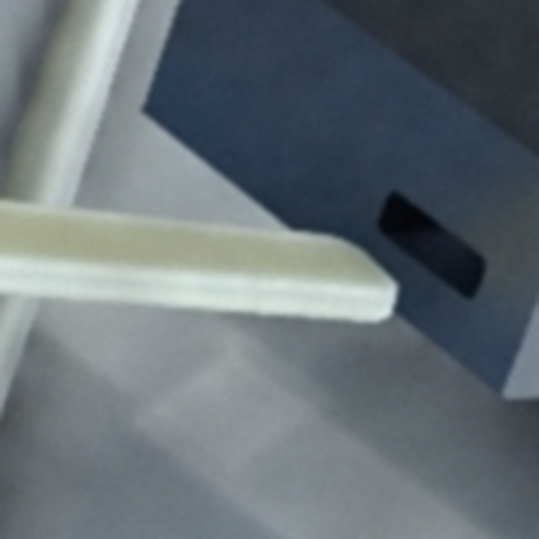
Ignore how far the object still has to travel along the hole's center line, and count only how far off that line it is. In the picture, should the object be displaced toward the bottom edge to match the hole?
No
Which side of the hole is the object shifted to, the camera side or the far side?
The far side, 1.2 mm.
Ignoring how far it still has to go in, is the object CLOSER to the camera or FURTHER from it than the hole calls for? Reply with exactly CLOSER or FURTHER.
FURTHER
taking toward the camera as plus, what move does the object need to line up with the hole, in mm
+1.2 mm
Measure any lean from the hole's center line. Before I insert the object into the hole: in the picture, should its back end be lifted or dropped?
Dropped
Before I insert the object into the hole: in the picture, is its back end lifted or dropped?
Lifted
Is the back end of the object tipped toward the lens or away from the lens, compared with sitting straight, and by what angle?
Away from the lens, 10°
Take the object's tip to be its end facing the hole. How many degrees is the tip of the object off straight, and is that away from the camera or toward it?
10°, toward the camera
